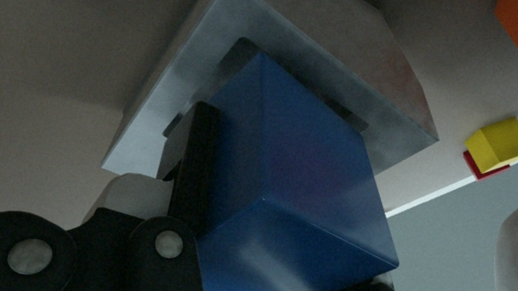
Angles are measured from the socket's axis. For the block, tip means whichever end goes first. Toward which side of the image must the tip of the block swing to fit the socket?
Right
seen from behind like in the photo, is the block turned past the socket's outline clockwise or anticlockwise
clockwise
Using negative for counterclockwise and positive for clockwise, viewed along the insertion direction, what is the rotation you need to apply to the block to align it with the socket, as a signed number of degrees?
-7°
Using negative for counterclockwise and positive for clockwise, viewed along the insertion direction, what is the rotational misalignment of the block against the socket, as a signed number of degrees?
+7°
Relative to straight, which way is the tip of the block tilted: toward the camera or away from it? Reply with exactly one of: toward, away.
away
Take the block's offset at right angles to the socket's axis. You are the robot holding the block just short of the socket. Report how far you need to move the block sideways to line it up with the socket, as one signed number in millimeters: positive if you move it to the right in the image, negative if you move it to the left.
-1.1 mm
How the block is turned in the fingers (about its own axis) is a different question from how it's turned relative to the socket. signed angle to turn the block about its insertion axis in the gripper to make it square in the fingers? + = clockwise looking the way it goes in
-7°
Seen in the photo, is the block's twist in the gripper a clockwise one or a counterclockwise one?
It's a clockwise twist.
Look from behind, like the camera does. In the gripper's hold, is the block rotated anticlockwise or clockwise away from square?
It's rotated clockwise by 7 degrees.
